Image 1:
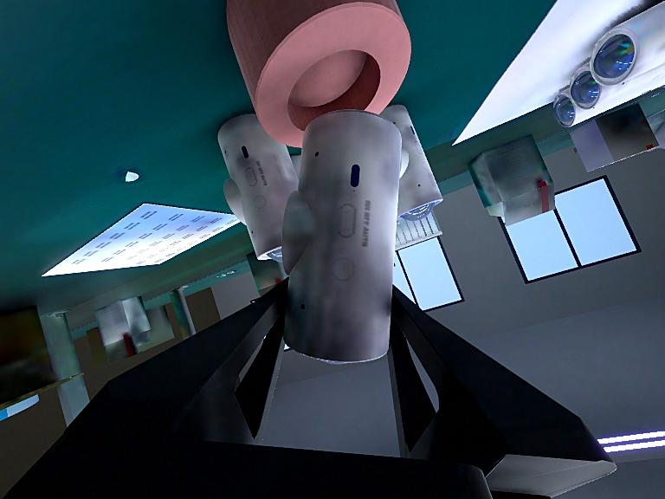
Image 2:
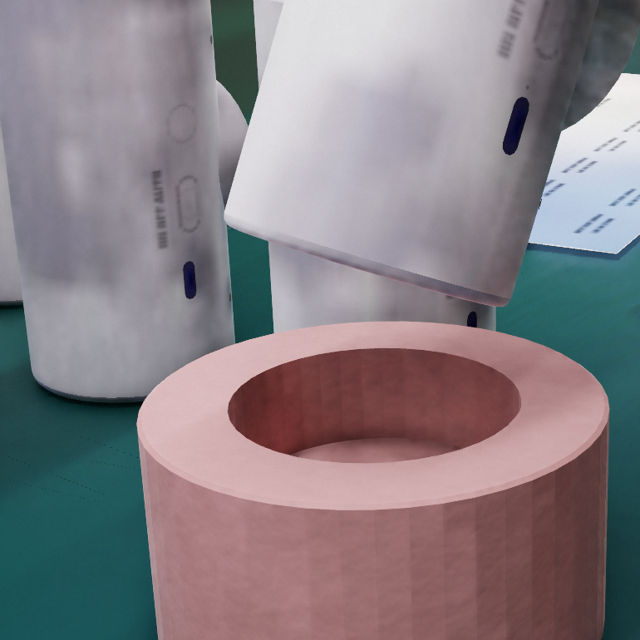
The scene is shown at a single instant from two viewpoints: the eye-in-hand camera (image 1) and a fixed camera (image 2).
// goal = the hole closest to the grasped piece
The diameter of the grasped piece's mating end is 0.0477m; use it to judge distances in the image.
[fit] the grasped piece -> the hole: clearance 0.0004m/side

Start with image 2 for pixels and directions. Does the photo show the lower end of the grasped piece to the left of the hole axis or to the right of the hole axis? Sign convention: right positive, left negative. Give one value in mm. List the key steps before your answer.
Leading end at (366, 267), hole at (375, 401)
Gap along the axis ≈ 23.6 mm
Pushed straight in, it lands at (371, 401)
Its miss has a component of 4.3 px left
Scale that way ≈ 6.02 px/mm
Offset = 4.3 / 6.02 = 0.7 mm
So: -0.7
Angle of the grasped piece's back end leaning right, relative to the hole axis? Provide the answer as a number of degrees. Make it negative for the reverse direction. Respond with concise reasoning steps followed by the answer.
Leading end at (366, 267)
30 mm back along its center line: (418, 86)
If it were straight, that would be at (358, 81)
The difference has a component of 60.6 px right
At about 6.39 px/mm, that's 60.6 / 6.39 = 9.5 mm
Its back end leans asin(9.5 / 30) = 18° that way, so its leading end points left
So: 18
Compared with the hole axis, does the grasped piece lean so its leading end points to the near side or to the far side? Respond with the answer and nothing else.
Near side
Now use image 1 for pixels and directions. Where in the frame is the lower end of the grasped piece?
(351, 142)
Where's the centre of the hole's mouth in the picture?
(334, 99)
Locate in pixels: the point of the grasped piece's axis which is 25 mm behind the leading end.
(347, 191)
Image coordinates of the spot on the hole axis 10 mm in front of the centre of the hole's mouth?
(340, 117)
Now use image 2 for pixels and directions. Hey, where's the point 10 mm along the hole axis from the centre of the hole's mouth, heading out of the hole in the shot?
(373, 345)
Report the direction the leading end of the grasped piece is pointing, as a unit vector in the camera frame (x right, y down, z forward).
[-0.29, 0.95, 0.08]
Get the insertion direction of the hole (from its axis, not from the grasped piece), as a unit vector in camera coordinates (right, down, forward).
[0.00, 0.92, 0.39]
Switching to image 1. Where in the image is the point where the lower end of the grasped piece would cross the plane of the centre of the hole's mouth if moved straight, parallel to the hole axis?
(335, 99)
